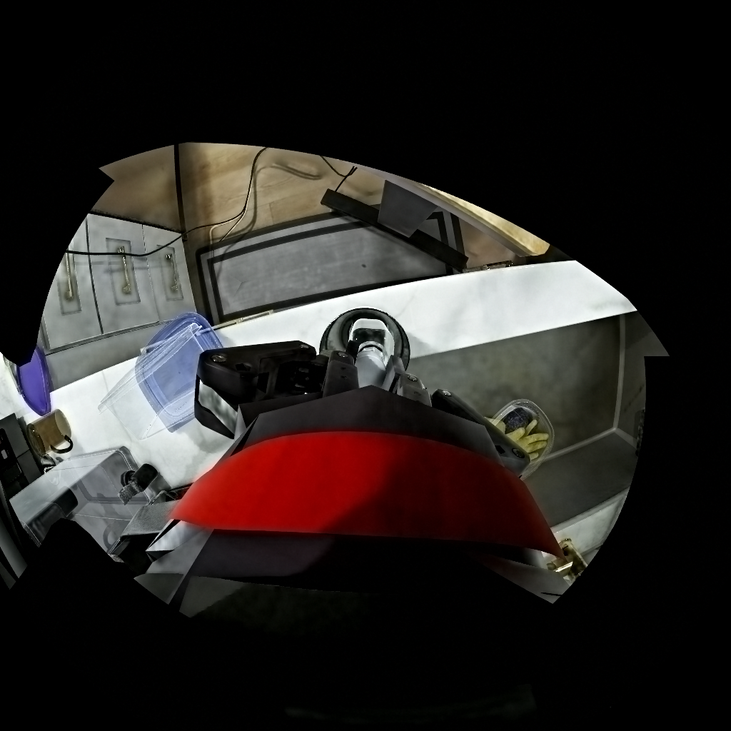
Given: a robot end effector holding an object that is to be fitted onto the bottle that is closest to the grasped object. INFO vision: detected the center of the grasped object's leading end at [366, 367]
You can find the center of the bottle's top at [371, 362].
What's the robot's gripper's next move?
Tilt the object's rear end 2 deg toward the bottom of the picture, pivoting on its leading end. Shift the object 3 mm to the right and 2 mm toward the top of the picture. Then guide it straight on.
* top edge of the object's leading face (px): [367, 350]
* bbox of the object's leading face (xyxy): [349, 350, 384, 384]
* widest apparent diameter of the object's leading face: 35 px
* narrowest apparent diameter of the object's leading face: 34 px
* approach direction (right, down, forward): [-0.01, -0.25, 0.97]
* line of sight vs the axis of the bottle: 14 deg
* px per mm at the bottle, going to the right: 1.5
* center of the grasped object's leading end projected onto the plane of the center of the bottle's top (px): [366, 366]
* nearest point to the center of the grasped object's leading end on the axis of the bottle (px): [371, 363]
